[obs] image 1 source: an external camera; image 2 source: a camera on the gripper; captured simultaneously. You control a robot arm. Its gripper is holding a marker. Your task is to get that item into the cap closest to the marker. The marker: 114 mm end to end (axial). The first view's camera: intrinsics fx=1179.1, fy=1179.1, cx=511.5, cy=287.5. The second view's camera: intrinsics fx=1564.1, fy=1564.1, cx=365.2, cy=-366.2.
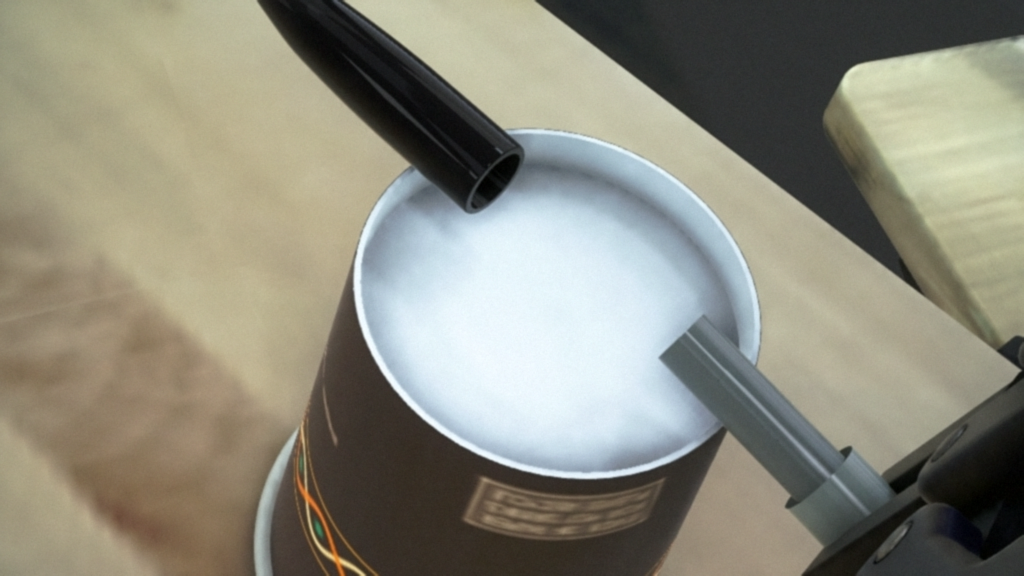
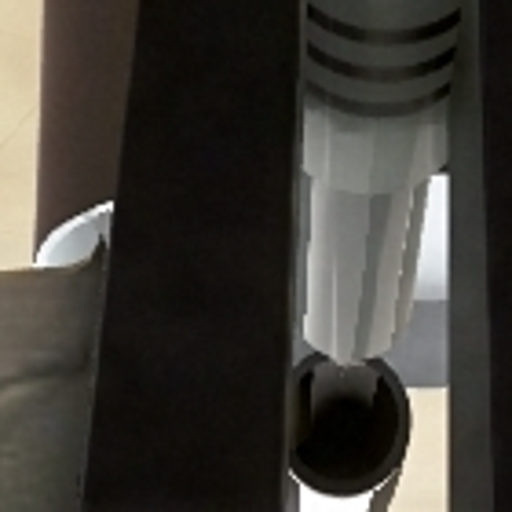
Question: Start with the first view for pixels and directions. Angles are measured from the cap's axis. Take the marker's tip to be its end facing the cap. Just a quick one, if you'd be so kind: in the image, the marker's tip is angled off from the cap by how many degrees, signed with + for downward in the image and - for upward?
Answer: -5°
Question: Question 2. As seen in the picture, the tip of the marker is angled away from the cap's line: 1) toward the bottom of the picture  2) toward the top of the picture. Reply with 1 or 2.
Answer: 2
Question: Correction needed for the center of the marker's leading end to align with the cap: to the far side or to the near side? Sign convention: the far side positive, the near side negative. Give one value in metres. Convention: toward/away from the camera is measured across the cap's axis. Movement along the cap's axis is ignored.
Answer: -0.0002
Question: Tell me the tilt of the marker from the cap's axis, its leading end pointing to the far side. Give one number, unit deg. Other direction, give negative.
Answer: -7
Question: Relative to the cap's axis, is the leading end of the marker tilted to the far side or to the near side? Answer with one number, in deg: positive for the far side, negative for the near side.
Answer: -7
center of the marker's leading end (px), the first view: (680,336)
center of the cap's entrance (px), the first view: (495,181)
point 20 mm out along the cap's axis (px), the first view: (595,268)
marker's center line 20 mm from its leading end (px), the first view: (783,440)
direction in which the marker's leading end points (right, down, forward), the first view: [-0.69, -0.72, 0.12]
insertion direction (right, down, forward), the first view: [-0.72, -0.65, 0.25]
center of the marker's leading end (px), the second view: (351,300)
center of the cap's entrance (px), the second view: (342,417)
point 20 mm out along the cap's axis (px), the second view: (351,356)
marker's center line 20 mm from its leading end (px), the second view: (364,159)
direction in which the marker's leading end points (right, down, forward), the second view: [-0.05, 0.75, 0.66]
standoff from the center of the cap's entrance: 0.0354 m
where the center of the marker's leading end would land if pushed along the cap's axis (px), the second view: (334,420)
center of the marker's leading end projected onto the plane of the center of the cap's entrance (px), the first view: (499,178)
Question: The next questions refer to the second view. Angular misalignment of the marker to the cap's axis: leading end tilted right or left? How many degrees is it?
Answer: 0°
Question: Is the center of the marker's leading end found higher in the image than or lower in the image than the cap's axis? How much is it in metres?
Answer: 0.0002 m lower
